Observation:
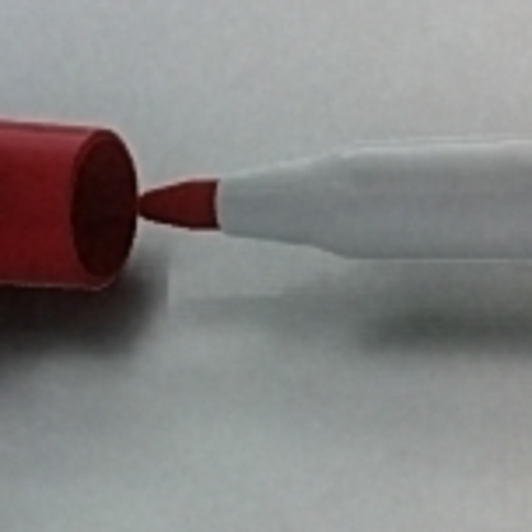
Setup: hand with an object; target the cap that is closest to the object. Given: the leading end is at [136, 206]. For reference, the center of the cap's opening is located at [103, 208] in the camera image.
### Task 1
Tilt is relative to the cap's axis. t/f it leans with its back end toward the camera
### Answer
false
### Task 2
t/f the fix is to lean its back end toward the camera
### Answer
true
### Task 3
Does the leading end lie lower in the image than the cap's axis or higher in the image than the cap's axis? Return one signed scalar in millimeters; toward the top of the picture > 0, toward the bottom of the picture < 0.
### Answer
0.3
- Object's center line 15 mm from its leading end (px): [344, 201]
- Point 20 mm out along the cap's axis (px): [372, 225]
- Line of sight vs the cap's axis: 63°
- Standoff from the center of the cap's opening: 2.6 mm
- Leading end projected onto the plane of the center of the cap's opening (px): [102, 204]
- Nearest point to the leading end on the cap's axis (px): [138, 210]
